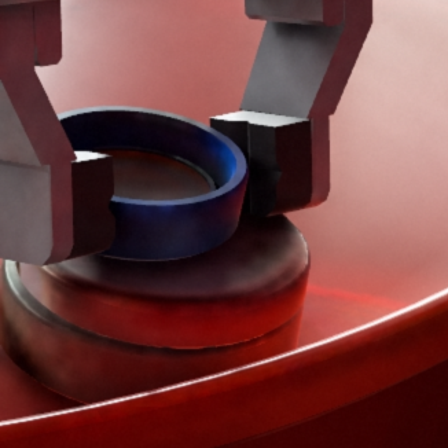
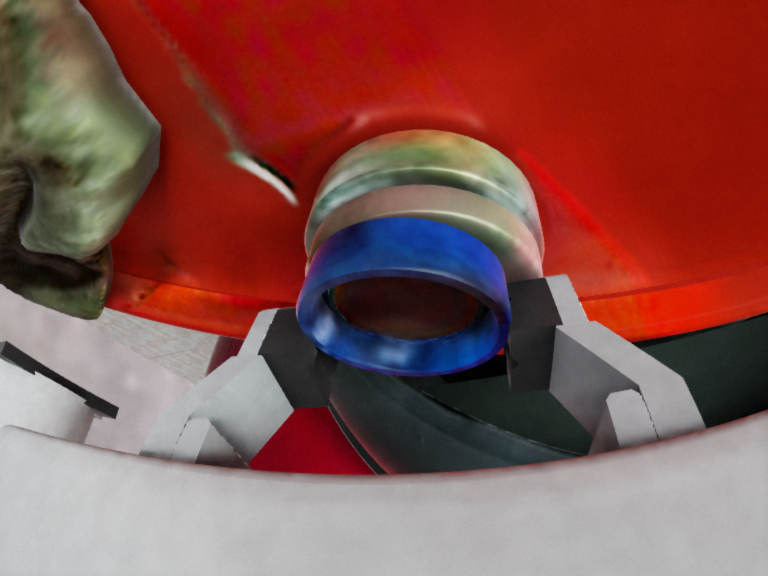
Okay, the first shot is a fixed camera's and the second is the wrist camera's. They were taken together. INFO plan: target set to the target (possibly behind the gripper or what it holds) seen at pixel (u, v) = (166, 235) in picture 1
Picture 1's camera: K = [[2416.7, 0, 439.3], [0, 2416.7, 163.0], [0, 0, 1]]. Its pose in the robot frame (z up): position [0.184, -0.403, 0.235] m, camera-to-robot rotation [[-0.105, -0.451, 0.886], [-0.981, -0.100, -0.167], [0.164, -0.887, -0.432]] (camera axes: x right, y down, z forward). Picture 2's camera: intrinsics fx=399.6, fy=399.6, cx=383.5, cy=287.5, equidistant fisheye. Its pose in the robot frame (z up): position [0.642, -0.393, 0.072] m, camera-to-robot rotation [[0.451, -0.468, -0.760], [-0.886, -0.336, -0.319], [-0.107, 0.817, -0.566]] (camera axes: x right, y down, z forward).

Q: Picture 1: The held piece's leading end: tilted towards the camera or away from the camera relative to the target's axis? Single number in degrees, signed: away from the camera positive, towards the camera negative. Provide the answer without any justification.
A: 0
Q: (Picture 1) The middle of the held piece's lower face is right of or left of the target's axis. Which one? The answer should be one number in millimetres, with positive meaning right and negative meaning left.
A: -7.2
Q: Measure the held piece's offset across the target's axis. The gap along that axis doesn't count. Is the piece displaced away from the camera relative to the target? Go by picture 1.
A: Yes
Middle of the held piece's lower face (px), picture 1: (130, 211)
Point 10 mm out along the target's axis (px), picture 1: (173, 187)
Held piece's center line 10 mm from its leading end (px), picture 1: (136, 163)
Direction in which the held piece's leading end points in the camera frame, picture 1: [-0.16, 0.89, 0.43]
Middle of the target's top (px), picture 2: (423, 299)
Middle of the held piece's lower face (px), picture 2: (407, 283)
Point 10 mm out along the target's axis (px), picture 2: (420, 339)
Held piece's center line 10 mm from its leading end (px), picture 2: (403, 325)
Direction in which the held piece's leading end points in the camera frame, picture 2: [0.10, -0.81, 0.57]
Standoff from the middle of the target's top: 1.5 mm
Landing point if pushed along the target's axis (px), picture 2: (407, 277)
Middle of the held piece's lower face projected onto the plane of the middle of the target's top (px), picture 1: (129, 218)
